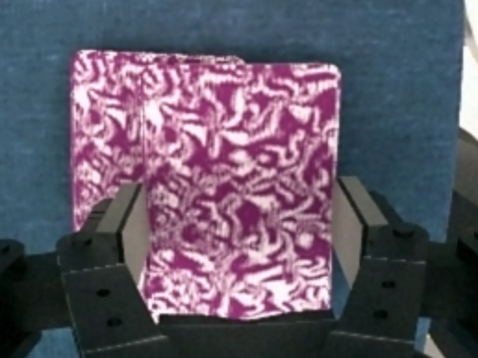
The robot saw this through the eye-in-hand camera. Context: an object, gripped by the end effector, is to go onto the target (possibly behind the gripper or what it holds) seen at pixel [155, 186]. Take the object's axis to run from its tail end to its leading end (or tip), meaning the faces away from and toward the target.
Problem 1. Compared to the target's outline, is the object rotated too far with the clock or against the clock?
against

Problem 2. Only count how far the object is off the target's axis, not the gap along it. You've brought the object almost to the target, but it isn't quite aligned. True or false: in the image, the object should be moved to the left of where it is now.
True

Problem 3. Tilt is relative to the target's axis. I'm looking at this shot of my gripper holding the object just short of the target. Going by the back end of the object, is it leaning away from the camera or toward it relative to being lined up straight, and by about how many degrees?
Away from the camera, 5°

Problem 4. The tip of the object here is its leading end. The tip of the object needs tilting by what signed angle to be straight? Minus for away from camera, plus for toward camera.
-5°

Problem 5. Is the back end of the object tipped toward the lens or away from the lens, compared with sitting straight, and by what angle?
Away from the lens, 5°
